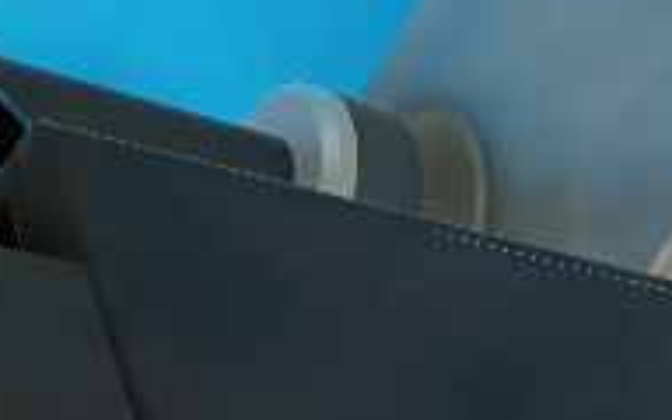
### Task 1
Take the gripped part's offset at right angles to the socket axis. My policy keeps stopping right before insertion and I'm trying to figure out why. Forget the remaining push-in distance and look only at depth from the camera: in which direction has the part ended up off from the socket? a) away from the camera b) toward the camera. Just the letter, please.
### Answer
a
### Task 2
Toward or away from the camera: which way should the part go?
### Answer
Toward the camera
